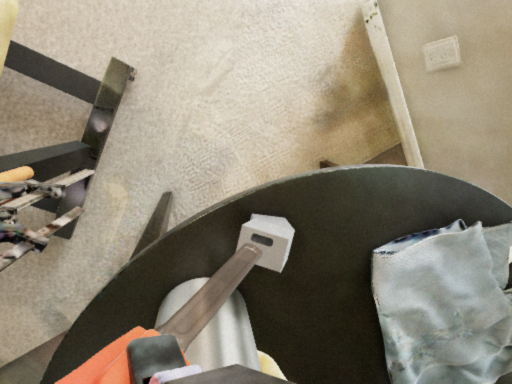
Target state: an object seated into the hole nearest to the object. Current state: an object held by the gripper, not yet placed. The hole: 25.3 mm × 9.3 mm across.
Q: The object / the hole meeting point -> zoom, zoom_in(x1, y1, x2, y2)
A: zoom_in(220, 200, 320, 300)
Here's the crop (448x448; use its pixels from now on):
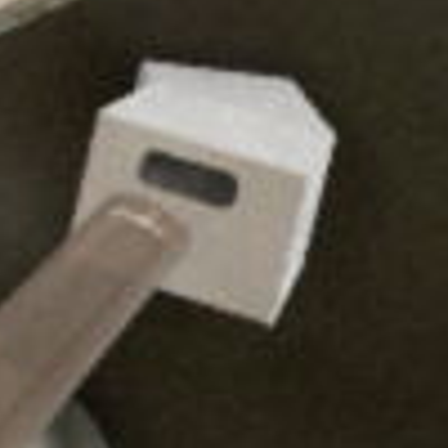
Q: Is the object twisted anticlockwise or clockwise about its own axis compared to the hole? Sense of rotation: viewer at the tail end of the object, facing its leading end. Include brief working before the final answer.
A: Across its leading end, its midline runs from (133, 202) to (181, 230)
Matched to the hole, that would run from (131, 207) to (183, 224)
So it's rolled about 13° clockwise
=> Clockwise
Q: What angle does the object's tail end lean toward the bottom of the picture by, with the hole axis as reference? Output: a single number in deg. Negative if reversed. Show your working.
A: Leading end at (157, 216)
50 mm back along its center line: (95, 281)
If it were straight, that would be at (93, 276)
The difference has a component of 4.4 px toward the bottom of the picture
At about 4.8 px/mm, that's 4.4 / 4.8 = 0.9 mm
Its tail end leans asin(0.9 / 50) = 1° that way, so its leading end points toward the top of the picture
=> 1
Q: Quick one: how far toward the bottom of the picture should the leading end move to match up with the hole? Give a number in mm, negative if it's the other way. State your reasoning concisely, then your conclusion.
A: Leading end at (157, 216), hole at (187, 179)
Gap along the axis ≈ 2.0 mm
Pushed straight in, it lands at (159, 214)
Its miss has a component of 36.8 px toward the bottom of the picture
Scale that way ≈ 4.02 px/mm
Offset = 36.8 / 4.02 = 9.2 mm
=> -9.2
